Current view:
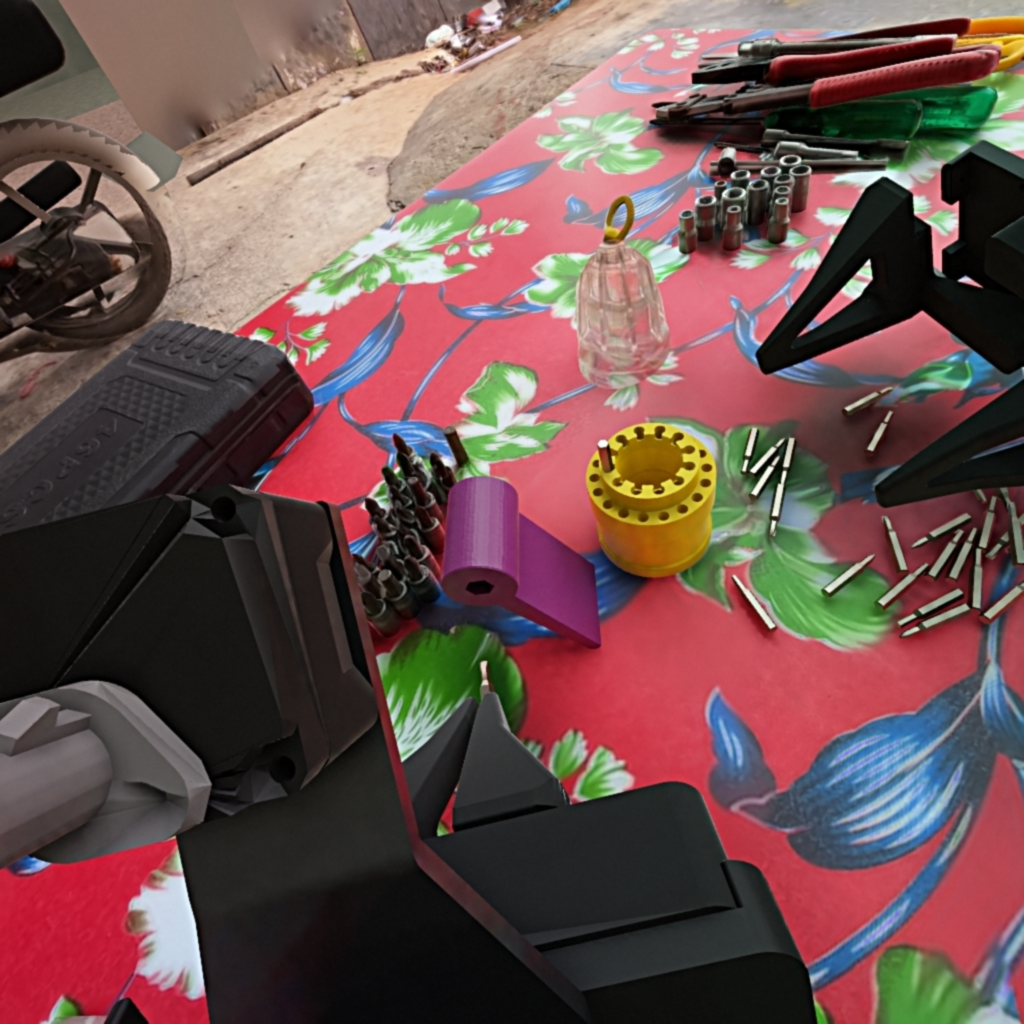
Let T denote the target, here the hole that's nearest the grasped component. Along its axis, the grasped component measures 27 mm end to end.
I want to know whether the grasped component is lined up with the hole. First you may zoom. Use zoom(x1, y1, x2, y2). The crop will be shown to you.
zoom(350, 530, 530, 710)
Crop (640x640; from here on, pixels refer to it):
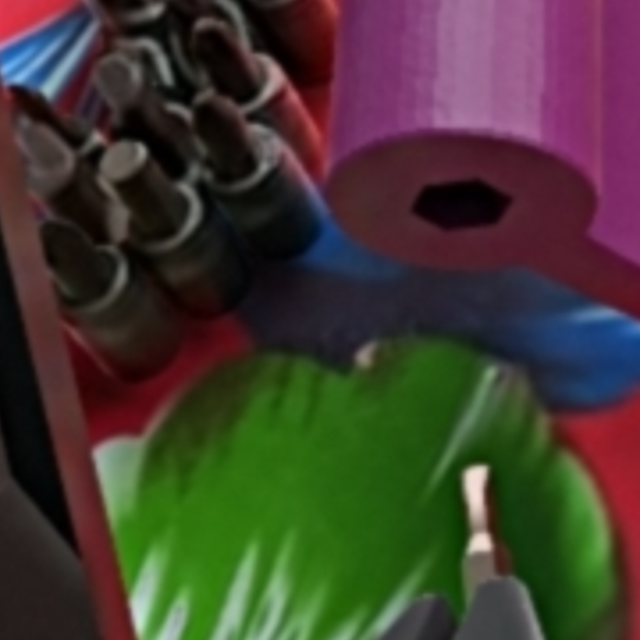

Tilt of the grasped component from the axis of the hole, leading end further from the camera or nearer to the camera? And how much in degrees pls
5.4° further

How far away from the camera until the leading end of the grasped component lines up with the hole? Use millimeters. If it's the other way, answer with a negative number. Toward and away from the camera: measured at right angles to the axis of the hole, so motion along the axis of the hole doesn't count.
-3

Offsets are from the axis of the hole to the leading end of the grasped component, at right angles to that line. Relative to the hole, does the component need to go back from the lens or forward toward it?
Forward toward the lens, 3 mm.

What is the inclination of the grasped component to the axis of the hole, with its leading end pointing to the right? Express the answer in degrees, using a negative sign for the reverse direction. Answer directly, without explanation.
-7.9

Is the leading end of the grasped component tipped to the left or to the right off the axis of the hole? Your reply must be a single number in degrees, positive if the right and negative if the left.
-7.9

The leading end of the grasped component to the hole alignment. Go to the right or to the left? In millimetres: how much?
2 mm left

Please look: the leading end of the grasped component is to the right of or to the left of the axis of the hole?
right
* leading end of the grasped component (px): (475, 468)
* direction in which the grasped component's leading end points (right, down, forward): [-0.14, -0.74, 0.66]
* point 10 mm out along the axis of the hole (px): (457, 298)
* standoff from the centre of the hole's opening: 25 mm
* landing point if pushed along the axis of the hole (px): (483, 221)
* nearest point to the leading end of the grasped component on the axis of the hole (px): (450, 454)
